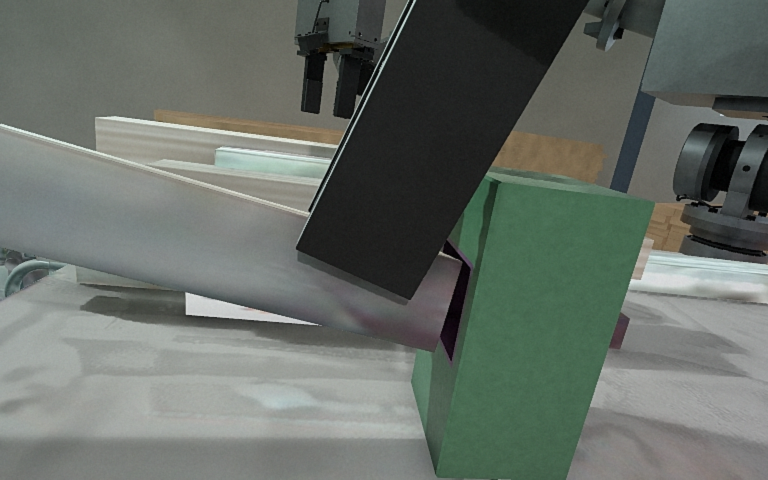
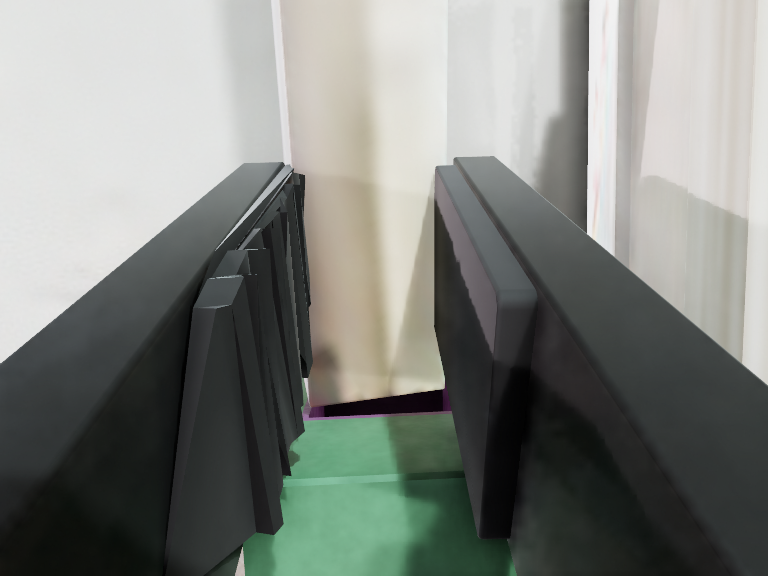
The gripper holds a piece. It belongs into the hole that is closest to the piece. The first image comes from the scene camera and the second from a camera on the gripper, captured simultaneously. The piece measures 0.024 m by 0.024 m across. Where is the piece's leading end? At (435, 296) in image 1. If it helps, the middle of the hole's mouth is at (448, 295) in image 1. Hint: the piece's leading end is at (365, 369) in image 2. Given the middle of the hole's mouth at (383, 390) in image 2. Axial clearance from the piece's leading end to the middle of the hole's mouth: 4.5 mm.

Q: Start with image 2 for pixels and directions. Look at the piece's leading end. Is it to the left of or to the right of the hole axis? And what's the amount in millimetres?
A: Left, 3.4 mm
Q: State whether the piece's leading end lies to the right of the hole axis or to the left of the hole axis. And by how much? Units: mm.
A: Left, 3.4 mm
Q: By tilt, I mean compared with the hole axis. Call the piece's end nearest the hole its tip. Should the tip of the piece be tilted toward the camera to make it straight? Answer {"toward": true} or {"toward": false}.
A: {"toward": true}
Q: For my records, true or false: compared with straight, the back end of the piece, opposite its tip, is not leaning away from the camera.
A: True
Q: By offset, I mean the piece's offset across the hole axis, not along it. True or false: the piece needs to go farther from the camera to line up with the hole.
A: True
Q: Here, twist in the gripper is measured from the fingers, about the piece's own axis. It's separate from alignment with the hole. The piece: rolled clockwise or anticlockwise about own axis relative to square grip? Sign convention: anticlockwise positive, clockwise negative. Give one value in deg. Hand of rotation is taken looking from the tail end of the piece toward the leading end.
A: 13
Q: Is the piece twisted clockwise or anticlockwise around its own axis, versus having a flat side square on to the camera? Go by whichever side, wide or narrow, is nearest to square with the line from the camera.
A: Anticlockwise
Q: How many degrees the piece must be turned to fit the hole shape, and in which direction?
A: 12° clockwise
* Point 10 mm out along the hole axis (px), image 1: (413, 292)
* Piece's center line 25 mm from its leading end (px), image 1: (349, 273)
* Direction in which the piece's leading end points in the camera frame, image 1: [0.95, 0.27, 0.18]
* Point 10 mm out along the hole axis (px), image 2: (381, 340)
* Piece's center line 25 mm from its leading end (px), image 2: (360, 243)
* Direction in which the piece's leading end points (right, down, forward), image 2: [0.03, 0.96, 0.28]
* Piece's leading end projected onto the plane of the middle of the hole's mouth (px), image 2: (366, 392)
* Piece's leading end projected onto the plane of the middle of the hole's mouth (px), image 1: (451, 298)
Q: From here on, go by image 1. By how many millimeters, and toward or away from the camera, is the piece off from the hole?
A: 3.4 mm toward the camera.
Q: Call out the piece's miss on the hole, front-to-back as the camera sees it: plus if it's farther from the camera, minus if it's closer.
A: -3.4 mm
